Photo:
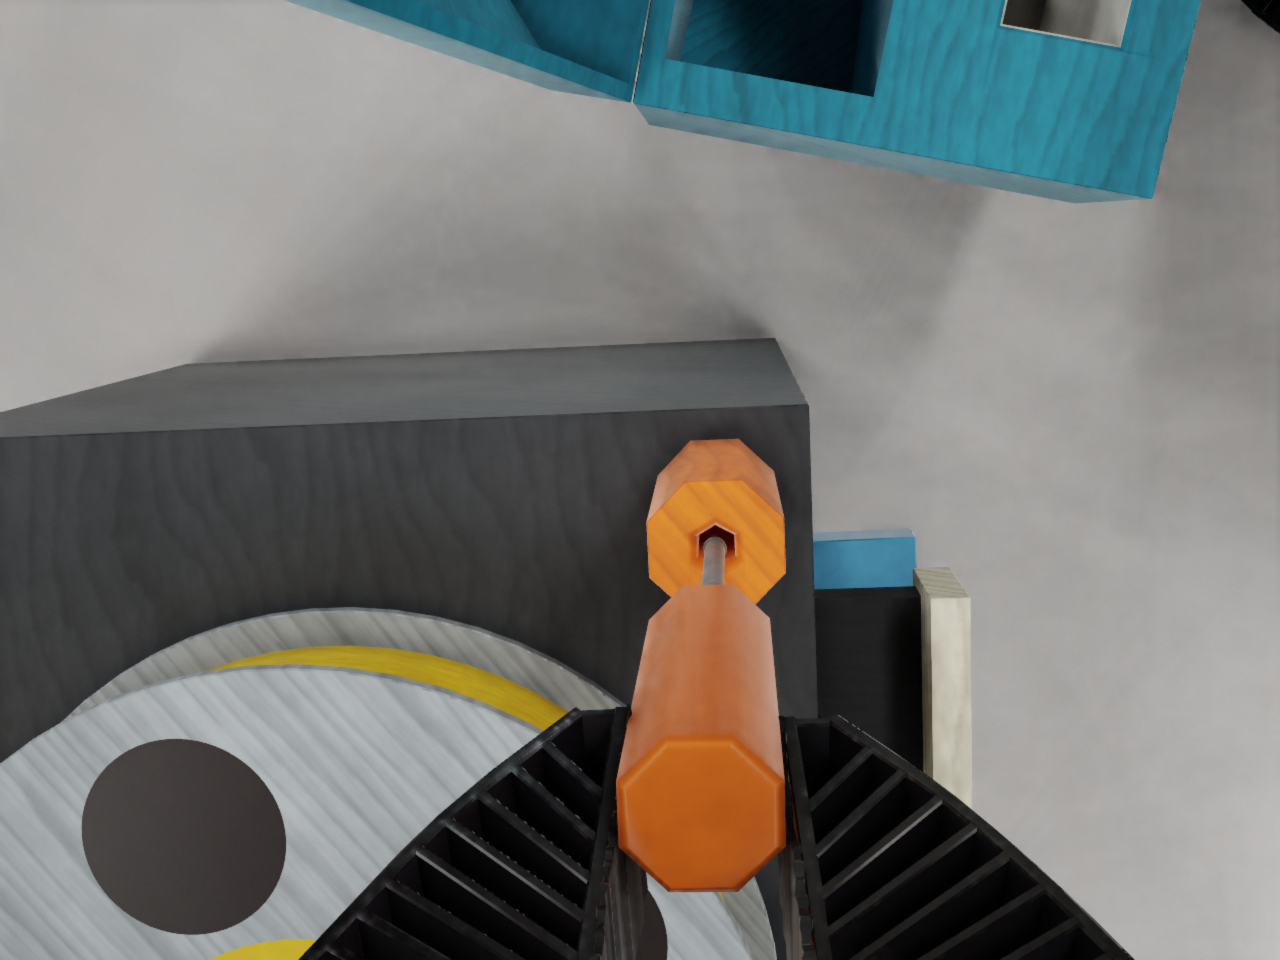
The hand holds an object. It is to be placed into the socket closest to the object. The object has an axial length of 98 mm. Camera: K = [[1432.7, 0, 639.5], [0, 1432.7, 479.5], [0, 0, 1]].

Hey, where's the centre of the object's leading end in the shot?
[714, 546]
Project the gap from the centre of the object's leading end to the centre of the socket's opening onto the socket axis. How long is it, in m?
Unclear when looking along the axis: roughly 0.004 to 0.028 m. A look from the side would settle it.
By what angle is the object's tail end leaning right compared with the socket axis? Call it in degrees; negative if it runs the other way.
-1
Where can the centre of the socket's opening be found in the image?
[716, 547]
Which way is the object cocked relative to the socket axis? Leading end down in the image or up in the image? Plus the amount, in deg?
up, 1°
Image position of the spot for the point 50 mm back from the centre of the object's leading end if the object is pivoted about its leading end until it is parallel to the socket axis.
[713, 641]
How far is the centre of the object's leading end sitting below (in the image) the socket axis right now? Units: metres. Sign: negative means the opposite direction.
-0.004
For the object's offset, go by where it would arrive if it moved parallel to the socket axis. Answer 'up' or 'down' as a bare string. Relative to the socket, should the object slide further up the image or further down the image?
down
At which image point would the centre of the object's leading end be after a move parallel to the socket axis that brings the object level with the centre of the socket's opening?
[715, 526]
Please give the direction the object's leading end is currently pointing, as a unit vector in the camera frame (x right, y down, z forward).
[0.06, -0.19, 0.98]
